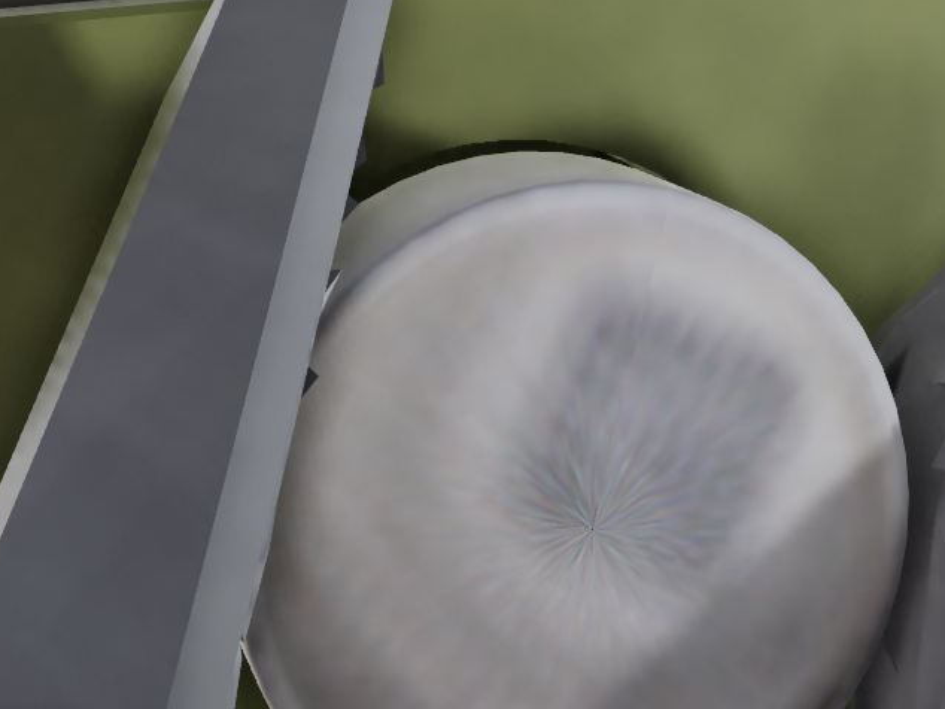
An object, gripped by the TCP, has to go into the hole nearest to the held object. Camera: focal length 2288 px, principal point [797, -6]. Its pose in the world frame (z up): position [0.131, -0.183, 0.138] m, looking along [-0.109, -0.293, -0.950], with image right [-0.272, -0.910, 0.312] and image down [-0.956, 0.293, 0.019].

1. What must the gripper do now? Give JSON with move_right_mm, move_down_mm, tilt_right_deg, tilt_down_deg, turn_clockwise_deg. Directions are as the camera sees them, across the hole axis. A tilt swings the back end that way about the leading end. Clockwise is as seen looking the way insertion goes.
{"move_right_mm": 1.5, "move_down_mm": 1.5, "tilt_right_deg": -1, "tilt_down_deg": 0, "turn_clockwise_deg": 0}

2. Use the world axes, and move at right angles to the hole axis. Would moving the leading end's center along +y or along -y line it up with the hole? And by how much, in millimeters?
-y, 1.0 mm

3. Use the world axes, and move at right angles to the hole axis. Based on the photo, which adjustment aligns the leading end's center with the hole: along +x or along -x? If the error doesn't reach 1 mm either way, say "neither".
-x

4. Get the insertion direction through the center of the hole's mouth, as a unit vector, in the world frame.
[0.00, 0.00, -1.00]

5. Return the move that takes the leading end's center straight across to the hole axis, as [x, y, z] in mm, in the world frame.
[-1.9, -1.0, 0.0]
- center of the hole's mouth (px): [512, 449]
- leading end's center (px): [521, 462]
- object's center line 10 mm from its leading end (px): [570, 508]
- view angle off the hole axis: 16 degrees
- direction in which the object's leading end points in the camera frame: [-0.33, -0.01, 0.94]
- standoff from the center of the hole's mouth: 9.9 mm
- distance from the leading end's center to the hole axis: 2.1 mm
